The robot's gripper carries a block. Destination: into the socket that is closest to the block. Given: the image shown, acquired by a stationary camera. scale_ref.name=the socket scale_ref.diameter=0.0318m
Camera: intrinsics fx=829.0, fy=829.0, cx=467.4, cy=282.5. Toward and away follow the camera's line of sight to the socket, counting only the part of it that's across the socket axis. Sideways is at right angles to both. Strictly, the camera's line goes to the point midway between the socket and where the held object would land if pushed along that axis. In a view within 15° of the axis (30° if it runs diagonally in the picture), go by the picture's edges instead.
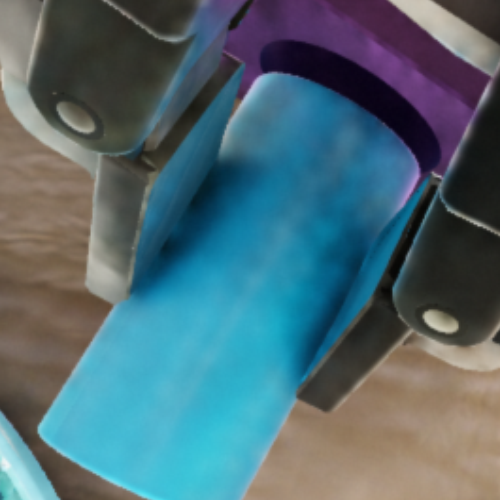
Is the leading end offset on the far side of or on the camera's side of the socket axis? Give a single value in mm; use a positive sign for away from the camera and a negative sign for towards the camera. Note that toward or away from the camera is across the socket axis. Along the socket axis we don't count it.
+3
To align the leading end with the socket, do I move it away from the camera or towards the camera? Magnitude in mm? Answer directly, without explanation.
Towards, 3 mm
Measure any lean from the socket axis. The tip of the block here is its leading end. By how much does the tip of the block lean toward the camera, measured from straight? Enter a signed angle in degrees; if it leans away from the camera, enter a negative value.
2.6°
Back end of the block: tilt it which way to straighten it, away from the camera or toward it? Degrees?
Toward the camera, 2.6°
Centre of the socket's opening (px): (350, 112)
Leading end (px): (339, 129)
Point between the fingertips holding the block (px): (238, 302)
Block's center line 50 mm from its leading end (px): (172, 414)
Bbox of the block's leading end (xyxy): [256, 70, 421, 181]
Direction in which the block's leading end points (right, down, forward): [0.44, -0.86, 0.24]
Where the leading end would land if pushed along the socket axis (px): (346, 118)
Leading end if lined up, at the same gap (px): (342, 124)
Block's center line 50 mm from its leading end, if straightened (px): (165, 411)
